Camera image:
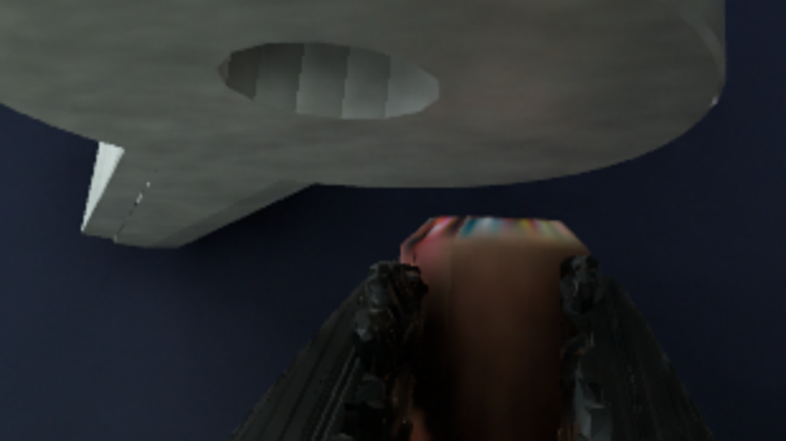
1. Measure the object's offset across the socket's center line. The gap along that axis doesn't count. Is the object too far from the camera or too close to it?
Too far from the camera, by 10 mm.

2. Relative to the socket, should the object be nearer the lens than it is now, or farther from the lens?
Nearer

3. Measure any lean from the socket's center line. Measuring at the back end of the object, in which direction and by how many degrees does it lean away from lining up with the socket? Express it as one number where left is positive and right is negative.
-2°

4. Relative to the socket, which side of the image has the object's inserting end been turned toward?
Left

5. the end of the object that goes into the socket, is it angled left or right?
left

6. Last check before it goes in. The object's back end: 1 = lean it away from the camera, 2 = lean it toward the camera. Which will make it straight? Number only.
2

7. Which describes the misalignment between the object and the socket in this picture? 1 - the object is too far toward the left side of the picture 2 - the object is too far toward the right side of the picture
2

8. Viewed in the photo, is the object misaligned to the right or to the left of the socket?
Right
